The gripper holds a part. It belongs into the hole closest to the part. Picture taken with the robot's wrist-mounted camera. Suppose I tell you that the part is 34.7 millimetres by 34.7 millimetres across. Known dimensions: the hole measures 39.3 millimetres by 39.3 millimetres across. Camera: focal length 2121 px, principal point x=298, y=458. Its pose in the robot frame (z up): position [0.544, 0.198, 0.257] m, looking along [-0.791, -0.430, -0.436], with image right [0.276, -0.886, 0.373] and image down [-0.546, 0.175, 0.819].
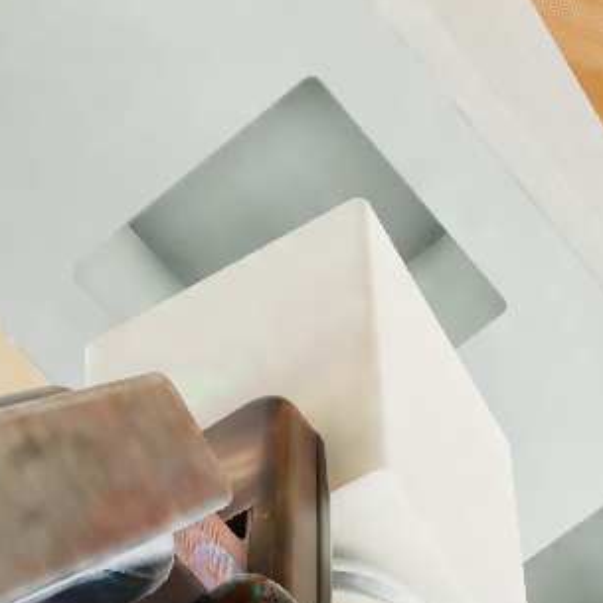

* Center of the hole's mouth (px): x=290, y=289
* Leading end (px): x=300, y=395
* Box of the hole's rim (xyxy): [66, 71, 511, 489]
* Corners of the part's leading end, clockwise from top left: x=81, y=343, x=362, y=190, x=511, y=446, x=243, y=584
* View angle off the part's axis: 25°
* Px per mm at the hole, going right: 8.0

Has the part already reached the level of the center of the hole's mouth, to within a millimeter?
No
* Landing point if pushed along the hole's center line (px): x=290, y=287

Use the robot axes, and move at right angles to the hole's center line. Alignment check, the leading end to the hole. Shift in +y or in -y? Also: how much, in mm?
0 mm

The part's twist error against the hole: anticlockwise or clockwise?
The twist error is clockwise.

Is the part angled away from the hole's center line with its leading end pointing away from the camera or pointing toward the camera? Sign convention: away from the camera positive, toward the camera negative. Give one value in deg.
-1

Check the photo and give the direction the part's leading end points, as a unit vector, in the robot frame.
[-0.48, -0.44, -0.76]

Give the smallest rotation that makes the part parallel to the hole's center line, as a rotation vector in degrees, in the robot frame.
[0, 1, 0]

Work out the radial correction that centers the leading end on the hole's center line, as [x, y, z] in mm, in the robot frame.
[-0.3, 0.0, 0.2]
